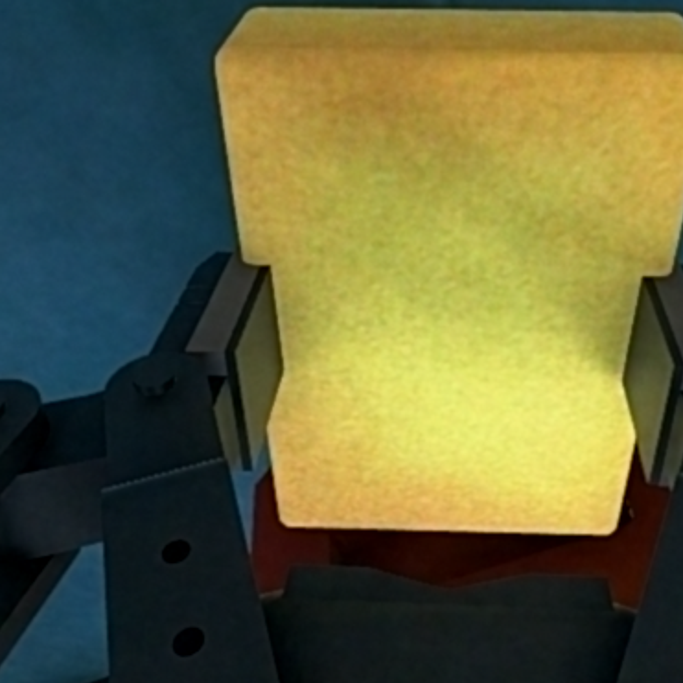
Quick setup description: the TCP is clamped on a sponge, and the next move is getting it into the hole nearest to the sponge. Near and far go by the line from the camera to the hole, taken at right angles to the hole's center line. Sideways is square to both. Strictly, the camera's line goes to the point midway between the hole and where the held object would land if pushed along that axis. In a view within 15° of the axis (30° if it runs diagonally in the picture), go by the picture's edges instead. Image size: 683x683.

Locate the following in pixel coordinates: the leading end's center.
[447, 492]

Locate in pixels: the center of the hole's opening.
[471, 526]

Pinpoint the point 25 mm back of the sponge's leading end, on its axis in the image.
[448, 408]

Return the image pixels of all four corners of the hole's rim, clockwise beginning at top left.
[328, 530], [603, 440], [635, 521], [331, 618]

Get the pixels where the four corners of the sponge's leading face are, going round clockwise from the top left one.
[297, 451], [601, 458], [615, 538], [280, 529]

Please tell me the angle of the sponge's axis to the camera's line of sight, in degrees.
38°

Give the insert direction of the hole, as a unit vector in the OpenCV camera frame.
[0.31, 0.73, 0.60]

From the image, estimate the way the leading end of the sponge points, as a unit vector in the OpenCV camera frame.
[0.01, 0.83, 0.56]

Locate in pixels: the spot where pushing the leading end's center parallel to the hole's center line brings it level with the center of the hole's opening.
[469, 531]

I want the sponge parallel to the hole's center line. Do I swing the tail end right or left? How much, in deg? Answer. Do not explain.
left, 19°

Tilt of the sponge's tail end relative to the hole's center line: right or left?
right

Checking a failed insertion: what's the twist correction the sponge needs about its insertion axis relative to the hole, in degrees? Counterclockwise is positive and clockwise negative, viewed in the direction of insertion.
10°

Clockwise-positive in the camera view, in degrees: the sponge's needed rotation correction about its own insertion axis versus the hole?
-10°

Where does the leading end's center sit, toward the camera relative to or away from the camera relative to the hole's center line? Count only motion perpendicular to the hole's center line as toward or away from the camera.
toward

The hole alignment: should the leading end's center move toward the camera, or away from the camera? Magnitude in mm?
away, 1 mm
